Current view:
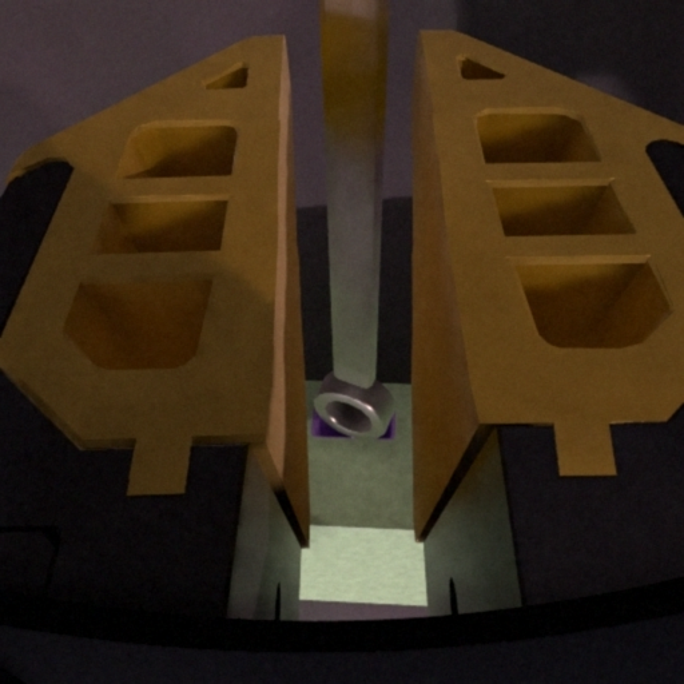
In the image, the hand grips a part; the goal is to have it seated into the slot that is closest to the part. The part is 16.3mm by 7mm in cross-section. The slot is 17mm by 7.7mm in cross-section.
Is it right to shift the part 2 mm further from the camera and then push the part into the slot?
No. Roll the part 20° anticlockwise, as seen from its tail end. Then make that move, and slide it straight in.

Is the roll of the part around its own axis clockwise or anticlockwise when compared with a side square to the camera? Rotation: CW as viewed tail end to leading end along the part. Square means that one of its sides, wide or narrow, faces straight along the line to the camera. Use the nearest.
clockwise

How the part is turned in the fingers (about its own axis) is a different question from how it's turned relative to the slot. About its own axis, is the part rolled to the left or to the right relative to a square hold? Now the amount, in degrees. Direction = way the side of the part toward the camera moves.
25° left

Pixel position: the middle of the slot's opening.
(353, 422)

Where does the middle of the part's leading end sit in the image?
(354, 424)

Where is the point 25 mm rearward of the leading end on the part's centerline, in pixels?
(354, 358)

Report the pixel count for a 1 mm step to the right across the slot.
4.5

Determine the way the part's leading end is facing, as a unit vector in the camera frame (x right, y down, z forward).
[0.01, 0.60, 0.80]

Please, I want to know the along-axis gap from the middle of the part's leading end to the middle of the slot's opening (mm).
2

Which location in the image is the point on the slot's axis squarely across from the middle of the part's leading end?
(353, 418)

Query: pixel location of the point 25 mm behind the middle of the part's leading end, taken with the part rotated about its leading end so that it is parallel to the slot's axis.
(353, 356)

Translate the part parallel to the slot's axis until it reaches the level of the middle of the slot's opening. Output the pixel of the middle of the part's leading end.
(354, 428)
